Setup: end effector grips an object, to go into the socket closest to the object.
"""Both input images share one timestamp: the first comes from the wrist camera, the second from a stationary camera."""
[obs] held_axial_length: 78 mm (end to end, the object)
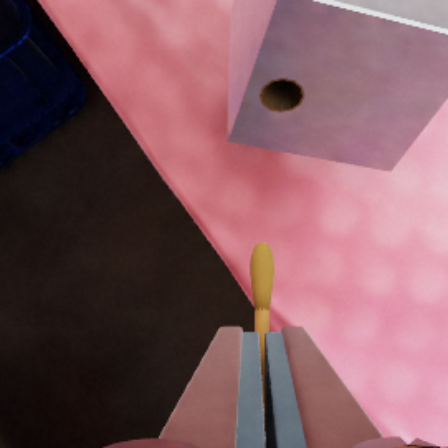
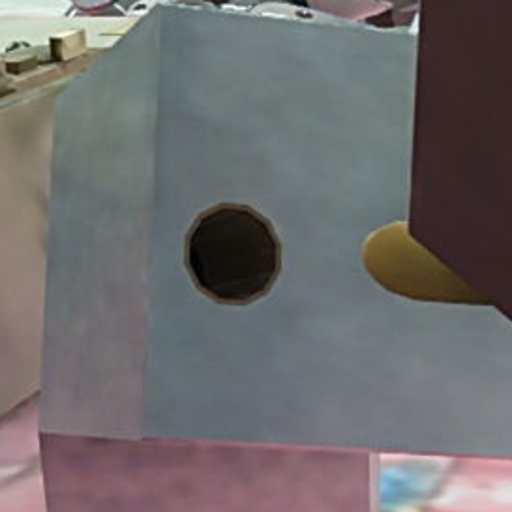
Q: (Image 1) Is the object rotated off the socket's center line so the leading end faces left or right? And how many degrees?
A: 0 deg

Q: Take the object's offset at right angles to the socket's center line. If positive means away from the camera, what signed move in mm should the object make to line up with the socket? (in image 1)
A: -3 mm

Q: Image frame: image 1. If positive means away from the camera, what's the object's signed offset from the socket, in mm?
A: +3 mm

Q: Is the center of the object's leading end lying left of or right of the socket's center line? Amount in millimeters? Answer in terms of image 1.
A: 4 mm left

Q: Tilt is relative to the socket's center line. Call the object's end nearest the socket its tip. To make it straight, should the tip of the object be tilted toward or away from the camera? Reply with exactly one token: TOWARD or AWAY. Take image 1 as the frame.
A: AWAY

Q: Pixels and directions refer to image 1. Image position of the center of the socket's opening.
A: (282, 95)

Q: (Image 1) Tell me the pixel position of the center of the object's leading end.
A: (262, 242)

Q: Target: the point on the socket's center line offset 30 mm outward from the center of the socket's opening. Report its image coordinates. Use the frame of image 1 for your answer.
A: (283, 218)

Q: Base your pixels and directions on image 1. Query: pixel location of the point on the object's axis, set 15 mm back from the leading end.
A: (262, 318)

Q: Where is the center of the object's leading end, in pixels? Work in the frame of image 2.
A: (376, 250)

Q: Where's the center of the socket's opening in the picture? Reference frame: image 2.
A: (233, 254)

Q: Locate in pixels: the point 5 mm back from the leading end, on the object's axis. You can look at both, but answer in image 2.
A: (418, 261)

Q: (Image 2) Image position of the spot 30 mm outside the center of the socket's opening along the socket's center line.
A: (394, 204)

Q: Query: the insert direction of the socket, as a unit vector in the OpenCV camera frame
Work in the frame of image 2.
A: [-0.20, 0.12, 0.97]

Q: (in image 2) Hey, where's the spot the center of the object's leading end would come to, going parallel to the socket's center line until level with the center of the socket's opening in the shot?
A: (198, 294)

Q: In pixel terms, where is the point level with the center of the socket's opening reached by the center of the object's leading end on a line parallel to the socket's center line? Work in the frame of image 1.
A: (262, 105)
